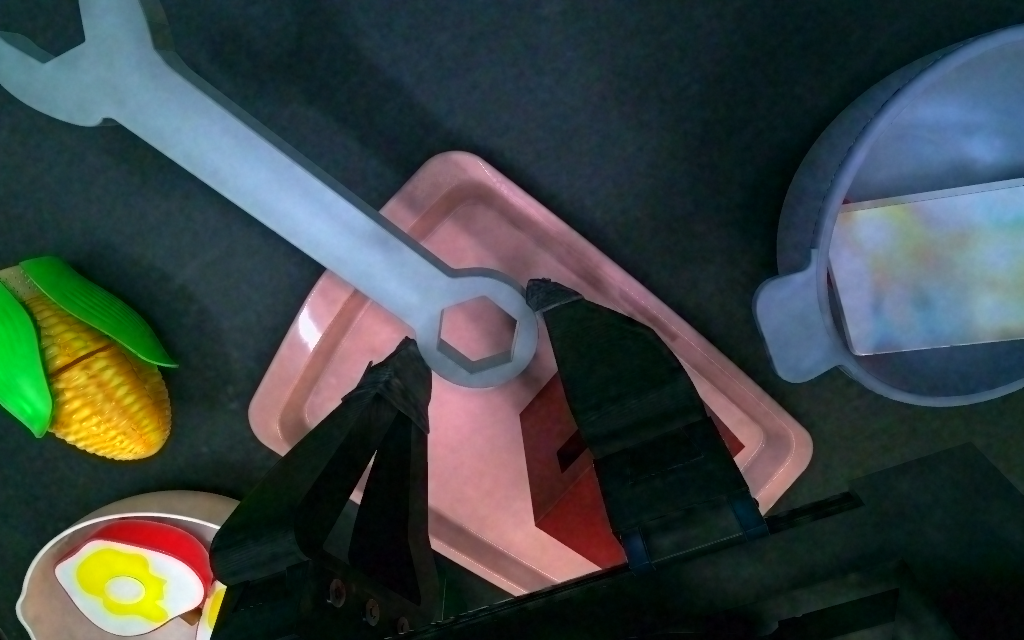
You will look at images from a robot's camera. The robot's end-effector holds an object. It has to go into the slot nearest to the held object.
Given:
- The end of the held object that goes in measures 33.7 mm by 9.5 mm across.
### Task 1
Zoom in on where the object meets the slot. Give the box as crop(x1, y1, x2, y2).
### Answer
crop(130, 20, 730, 620)
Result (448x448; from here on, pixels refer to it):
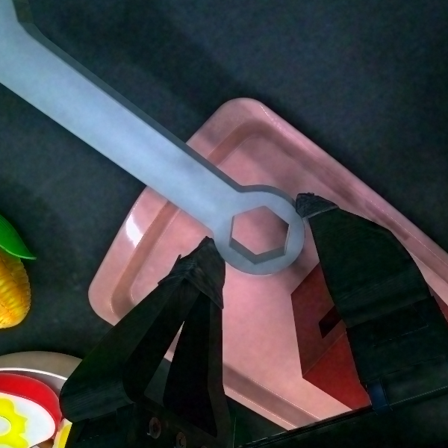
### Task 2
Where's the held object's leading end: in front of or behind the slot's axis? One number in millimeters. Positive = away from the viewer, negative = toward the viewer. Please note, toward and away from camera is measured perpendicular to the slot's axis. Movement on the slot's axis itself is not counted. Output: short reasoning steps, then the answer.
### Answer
Leading end at (294, 255), slot at (347, 301)
Gap along the axis ≈ 30.7 mm
Pushed straight in, it lands at (346, 294)
Its miss has a component of 4.6 px away from the viewer
Scale that way ≈ 1.07 px/mm
Offset = 4.6 / 1.07 = 4.3 mm
Answer: +4.3
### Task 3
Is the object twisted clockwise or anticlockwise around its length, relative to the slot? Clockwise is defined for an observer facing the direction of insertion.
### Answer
Clockwise
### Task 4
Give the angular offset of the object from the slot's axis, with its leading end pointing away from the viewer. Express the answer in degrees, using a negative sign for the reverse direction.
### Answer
+1
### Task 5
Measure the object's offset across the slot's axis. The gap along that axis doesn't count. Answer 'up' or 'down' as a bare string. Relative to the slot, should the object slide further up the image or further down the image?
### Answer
down
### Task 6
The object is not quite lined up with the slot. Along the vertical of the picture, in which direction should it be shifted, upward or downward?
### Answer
Downward
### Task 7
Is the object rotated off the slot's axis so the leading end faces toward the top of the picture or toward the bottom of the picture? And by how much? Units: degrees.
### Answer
0°
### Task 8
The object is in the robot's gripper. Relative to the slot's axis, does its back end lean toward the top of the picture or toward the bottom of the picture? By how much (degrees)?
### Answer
0°
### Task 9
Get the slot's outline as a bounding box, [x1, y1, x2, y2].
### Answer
[318, 264, 381, 339]
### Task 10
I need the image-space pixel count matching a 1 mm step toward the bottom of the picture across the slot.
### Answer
2.3
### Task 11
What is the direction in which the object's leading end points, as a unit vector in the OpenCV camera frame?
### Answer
[0.77, 0.58, 0.25]
